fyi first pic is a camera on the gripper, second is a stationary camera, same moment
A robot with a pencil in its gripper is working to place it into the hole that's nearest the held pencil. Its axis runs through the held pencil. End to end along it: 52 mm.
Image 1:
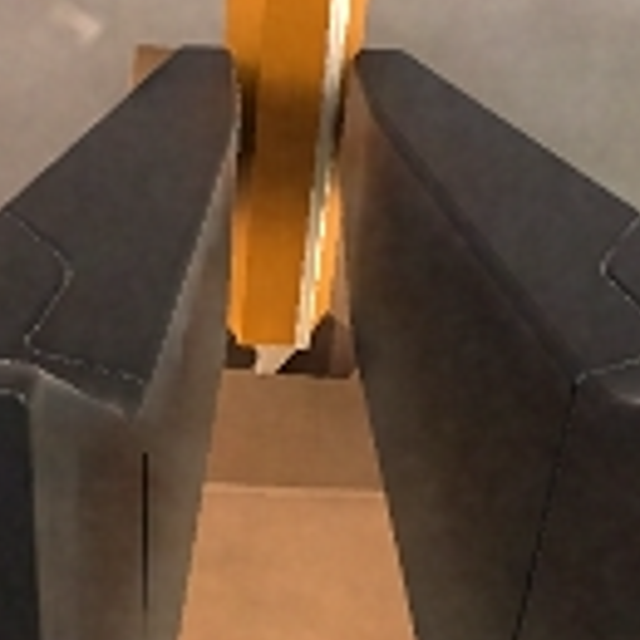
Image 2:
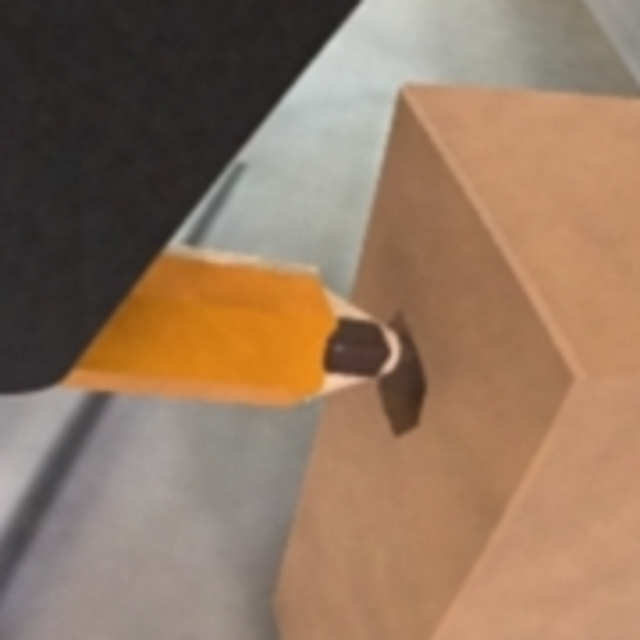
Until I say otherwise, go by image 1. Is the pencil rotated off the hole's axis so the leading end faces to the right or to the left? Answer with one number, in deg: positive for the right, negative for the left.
+1

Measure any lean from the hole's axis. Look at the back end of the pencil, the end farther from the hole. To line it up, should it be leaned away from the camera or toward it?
Away

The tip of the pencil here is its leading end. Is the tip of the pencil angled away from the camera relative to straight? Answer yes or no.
yes

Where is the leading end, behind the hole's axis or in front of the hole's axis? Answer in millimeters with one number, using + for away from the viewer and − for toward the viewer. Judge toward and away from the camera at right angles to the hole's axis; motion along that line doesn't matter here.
-8

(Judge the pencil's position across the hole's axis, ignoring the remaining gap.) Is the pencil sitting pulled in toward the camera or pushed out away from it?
Pulled in toward the camera, 8 mm.
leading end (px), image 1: (263, 375)
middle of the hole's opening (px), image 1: (309, 346)
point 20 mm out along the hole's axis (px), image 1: (333, 169)
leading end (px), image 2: (414, 355)
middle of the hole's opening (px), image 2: (399, 376)
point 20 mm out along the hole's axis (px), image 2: (173, 391)
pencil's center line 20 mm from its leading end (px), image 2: (172, 326)
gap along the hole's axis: 2 mm
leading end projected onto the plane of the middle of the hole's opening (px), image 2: (439, 353)
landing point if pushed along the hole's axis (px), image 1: (261, 393)
